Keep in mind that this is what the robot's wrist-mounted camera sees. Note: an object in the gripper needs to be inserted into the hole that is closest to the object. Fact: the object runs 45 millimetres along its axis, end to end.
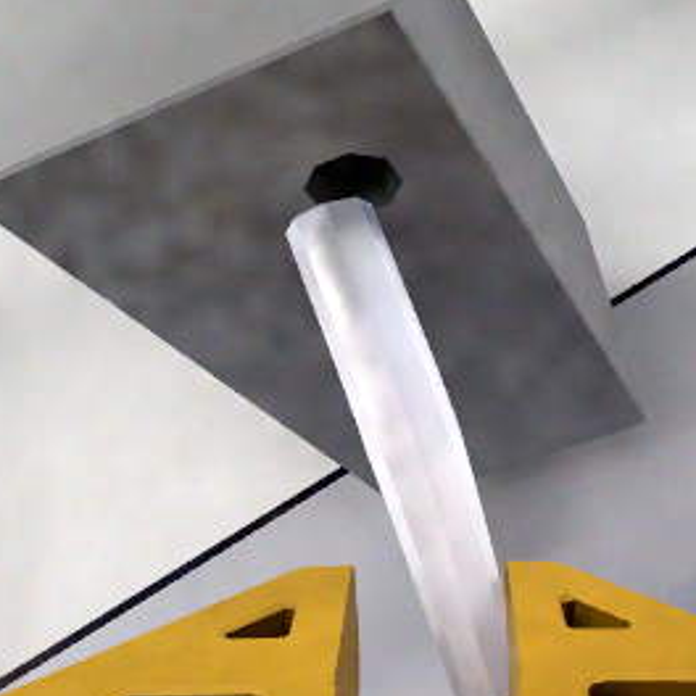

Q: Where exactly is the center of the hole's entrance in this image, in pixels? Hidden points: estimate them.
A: (353, 185)
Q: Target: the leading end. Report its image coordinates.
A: (328, 218)
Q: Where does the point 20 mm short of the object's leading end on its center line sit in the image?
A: (401, 417)
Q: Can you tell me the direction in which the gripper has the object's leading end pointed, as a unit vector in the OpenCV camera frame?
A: [-0.35, -0.89, 0.28]
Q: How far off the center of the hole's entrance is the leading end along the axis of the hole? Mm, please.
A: 3.4 mm
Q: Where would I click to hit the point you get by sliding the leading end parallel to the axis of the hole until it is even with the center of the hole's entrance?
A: (324, 190)
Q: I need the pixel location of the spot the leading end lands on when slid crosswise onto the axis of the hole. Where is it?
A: (358, 213)
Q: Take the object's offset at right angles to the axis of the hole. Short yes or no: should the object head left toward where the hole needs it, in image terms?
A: No
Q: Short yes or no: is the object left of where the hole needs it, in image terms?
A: Yes
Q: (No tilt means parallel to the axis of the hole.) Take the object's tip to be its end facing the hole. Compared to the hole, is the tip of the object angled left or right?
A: Left.
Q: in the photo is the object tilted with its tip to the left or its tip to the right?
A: left
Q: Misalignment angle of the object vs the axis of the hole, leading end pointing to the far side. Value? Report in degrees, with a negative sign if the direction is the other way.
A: -17
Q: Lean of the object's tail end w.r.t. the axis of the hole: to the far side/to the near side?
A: Far side
